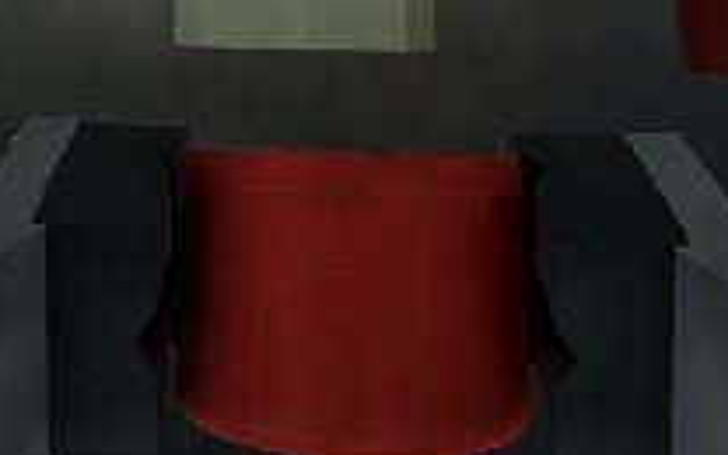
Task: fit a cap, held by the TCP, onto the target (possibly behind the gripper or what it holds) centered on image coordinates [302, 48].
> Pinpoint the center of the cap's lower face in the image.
(347, 151)

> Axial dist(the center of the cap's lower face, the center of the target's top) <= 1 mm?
No

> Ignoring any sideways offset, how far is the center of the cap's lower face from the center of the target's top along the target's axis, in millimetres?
8.6 mm

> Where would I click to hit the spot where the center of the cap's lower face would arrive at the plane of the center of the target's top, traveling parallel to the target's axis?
(346, 49)

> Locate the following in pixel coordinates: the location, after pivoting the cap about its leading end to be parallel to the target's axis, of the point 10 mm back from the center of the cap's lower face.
(348, 280)

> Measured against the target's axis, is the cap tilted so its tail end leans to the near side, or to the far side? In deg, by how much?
Near side, 6°
